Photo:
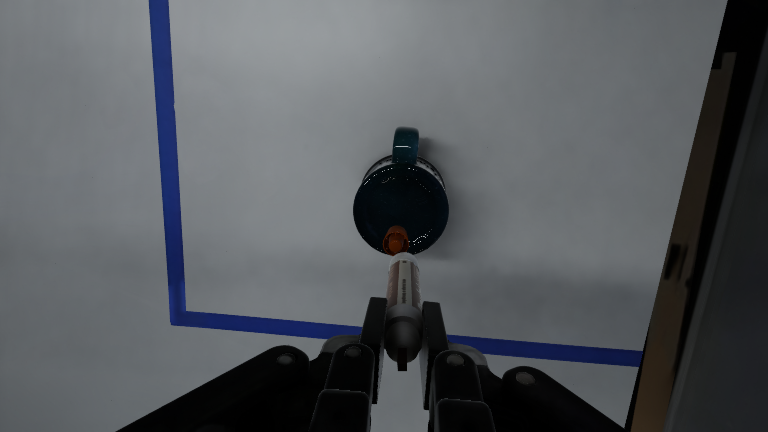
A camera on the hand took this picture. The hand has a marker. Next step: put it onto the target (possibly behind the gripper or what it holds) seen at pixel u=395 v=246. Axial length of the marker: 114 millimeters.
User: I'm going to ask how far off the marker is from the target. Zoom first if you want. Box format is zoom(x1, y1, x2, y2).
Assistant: zoom(360, 210, 460, 310)
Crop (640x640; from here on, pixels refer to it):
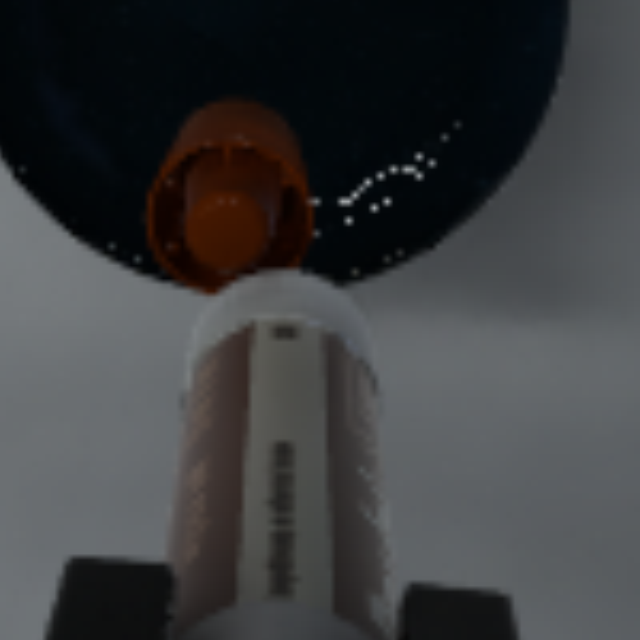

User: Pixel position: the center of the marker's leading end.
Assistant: (281, 359)

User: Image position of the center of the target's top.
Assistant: (227, 235)

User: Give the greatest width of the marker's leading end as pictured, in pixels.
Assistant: 187

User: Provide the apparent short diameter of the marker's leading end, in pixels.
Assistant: 179

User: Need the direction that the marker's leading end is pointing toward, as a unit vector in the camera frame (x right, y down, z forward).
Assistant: [0.06, -0.16, 0.99]

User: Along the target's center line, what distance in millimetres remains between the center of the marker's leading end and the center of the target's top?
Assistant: 23 mm

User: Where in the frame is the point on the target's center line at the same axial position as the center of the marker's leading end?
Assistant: (219, 310)

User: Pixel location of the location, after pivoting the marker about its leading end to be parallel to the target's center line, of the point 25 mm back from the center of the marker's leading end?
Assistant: (279, 462)

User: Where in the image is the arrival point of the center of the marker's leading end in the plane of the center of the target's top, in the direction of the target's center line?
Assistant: (284, 280)

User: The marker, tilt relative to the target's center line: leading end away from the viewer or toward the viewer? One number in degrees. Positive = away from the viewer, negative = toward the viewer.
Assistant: 4

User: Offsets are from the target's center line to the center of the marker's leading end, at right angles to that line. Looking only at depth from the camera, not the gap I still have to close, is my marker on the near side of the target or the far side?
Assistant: It's on the far side.

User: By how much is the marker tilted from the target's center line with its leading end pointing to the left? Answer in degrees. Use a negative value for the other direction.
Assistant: 0
